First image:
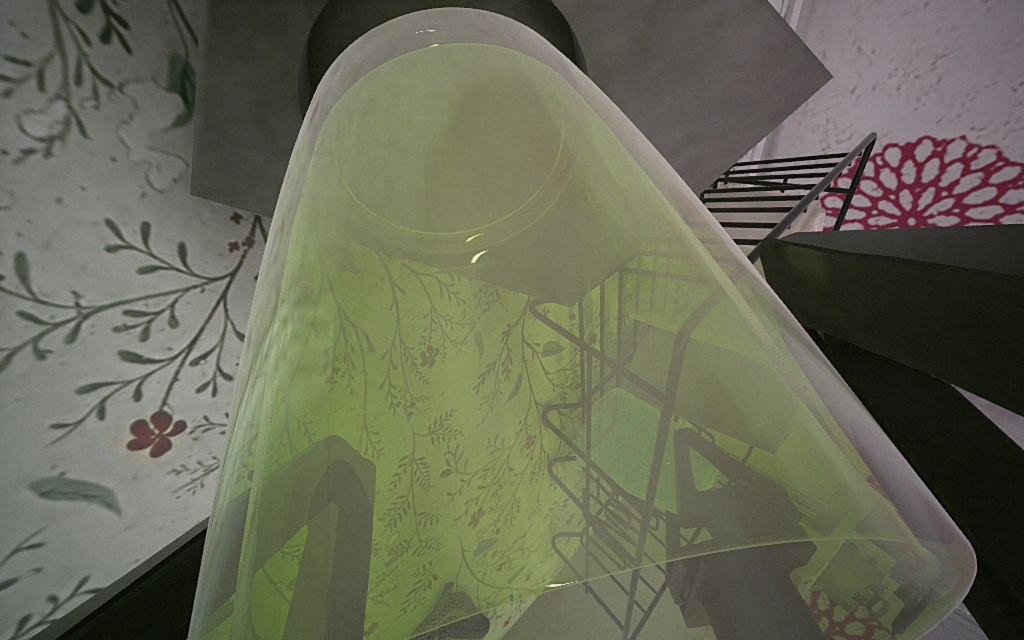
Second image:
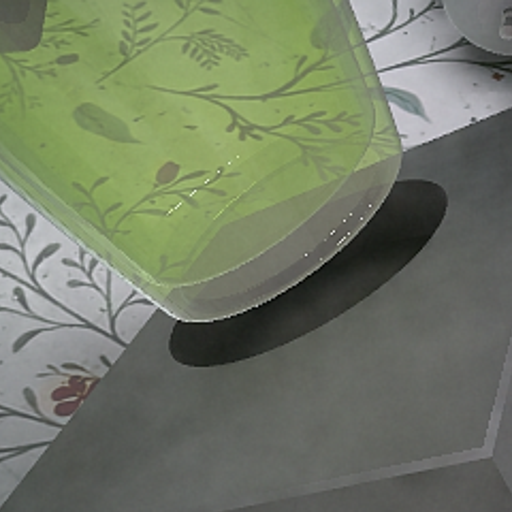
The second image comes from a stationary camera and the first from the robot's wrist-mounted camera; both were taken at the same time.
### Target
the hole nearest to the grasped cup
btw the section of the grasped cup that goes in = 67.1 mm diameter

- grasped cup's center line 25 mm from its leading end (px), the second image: (211, 130)

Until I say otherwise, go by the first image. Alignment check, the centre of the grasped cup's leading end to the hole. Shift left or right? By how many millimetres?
right, 0.3 mm
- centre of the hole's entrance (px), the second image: (303, 267)
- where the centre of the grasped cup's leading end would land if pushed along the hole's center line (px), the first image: (451, 128)
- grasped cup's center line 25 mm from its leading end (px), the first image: (474, 235)
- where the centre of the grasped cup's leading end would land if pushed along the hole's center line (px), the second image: (305, 265)
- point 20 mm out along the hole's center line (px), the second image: (256, 188)

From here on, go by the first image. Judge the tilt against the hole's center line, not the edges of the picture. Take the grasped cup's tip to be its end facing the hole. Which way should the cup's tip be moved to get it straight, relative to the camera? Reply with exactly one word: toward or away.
away
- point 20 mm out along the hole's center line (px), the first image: (458, 181)

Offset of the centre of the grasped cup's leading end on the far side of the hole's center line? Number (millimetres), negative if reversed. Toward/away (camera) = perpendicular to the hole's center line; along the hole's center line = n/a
-0.6
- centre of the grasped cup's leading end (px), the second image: (280, 224)

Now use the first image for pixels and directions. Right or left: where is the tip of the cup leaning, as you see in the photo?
left

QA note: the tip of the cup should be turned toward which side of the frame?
Right
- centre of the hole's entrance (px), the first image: (452, 130)
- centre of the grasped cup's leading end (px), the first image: (454, 154)
